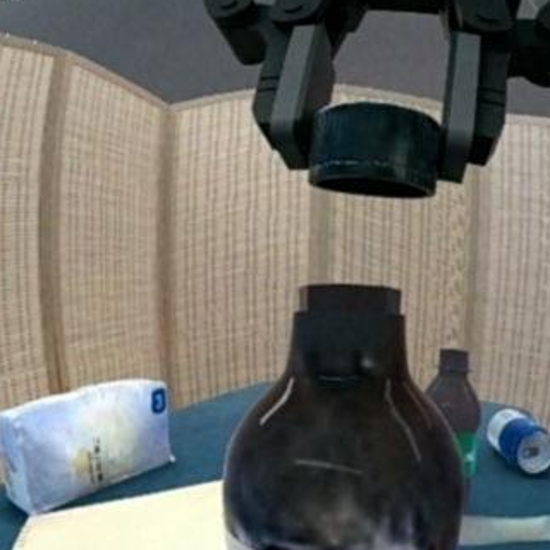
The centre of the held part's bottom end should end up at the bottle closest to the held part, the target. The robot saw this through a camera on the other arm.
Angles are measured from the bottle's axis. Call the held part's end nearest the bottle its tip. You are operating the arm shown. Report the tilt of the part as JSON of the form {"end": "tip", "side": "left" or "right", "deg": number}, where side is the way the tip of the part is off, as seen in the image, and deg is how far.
{"end": "tip", "side": "left", "deg": 3}
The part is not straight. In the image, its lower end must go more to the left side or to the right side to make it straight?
right
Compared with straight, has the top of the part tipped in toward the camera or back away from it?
It has tipped 7 degrees in toward the camera.
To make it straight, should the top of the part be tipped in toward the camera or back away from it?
It should be tipped 7 degrees back away from the camera.
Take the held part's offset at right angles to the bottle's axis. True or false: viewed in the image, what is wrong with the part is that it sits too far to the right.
True
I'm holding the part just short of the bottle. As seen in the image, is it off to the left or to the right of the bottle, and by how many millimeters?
To the right, 4 mm
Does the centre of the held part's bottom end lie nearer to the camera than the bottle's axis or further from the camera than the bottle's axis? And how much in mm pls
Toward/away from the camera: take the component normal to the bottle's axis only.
Can't tell exactly from this view: somewhere between 7 mm nearer and 18 mm further. I'd look again from closer, or from another side.
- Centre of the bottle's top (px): (350, 287)
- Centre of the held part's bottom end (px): (371, 188)
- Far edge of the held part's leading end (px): (370, 197)
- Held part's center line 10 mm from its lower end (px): (375, 151)
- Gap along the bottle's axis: 26 mm
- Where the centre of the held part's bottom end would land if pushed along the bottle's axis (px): (368, 287)
